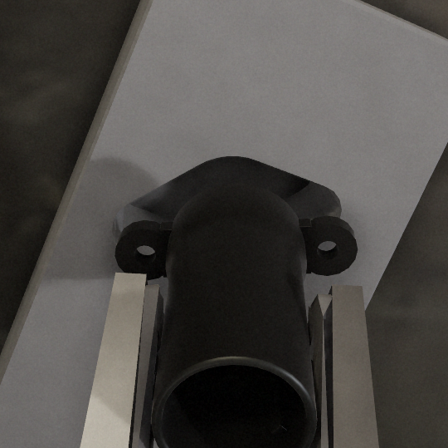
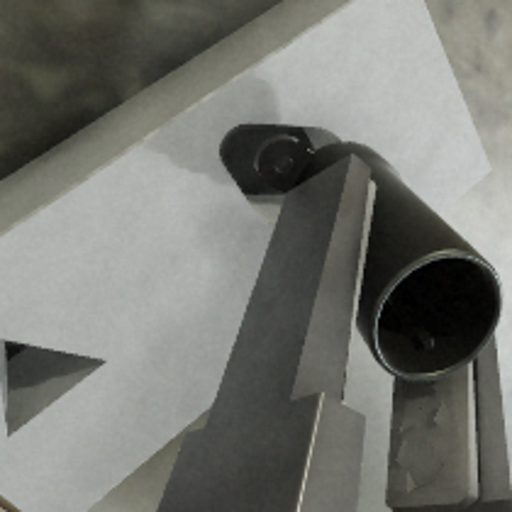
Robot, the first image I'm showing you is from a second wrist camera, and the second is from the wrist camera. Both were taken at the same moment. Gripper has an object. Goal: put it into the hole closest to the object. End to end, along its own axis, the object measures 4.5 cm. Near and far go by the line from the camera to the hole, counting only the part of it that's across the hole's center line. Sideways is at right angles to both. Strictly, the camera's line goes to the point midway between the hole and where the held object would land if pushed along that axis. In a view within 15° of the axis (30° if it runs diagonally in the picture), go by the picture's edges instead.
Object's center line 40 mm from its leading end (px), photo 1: [234, 399]
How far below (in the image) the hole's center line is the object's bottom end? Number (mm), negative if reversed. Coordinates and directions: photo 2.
-2.1
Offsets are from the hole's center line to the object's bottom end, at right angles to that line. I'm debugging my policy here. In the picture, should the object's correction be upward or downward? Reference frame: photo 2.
Downward
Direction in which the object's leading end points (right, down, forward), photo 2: [-0.31, -0.28, 0.91]
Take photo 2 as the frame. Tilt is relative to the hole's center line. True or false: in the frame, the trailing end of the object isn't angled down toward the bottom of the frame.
False
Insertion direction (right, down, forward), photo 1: [-0.14, -0.28, 0.95]
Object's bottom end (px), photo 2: [340, 195]
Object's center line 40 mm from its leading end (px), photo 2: [424, 300]
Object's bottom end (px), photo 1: [236, 243]
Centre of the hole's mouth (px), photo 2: [302, 180]
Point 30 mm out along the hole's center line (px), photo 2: [369, 229]
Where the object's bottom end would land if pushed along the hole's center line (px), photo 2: [307, 172]
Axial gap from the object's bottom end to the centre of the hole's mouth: 16.4 mm
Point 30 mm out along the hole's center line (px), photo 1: [247, 288]
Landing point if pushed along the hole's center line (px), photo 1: [227, 210]
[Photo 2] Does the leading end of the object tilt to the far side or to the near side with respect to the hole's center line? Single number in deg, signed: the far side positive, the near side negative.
6
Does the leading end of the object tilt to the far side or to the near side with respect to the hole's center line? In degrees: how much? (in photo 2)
Far side, 6 deg
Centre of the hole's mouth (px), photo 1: [228, 220]
